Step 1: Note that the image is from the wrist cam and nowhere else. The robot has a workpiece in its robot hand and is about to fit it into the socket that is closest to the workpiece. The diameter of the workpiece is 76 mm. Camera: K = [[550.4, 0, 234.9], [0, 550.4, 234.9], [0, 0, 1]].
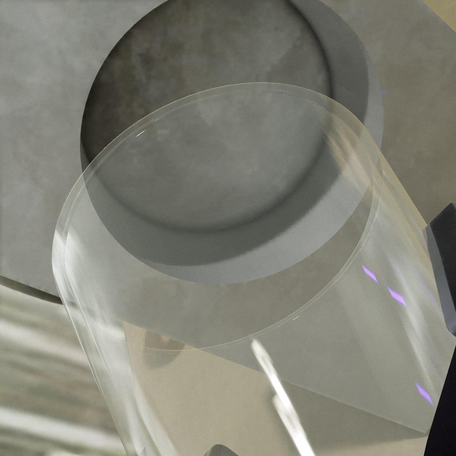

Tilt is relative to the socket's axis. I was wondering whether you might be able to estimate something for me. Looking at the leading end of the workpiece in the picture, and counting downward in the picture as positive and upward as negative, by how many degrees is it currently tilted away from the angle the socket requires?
-13°
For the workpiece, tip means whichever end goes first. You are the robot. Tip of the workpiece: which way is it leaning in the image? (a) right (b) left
b
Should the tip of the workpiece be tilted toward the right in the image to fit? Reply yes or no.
yes
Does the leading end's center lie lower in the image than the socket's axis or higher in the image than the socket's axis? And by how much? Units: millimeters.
lower, 13 mm
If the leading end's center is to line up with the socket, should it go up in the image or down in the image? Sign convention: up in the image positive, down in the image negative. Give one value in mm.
13
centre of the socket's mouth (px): (241, 151)
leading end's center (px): (229, 241)
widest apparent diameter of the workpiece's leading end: 348 px
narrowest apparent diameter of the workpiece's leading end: 249 px
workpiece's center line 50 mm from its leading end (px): (332, 438)
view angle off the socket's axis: 25 degrees
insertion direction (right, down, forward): [-0.26, -0.45, 0.85]
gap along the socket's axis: 22 mm
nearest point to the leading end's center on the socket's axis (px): (268, 183)
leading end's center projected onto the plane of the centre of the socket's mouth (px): (208, 202)
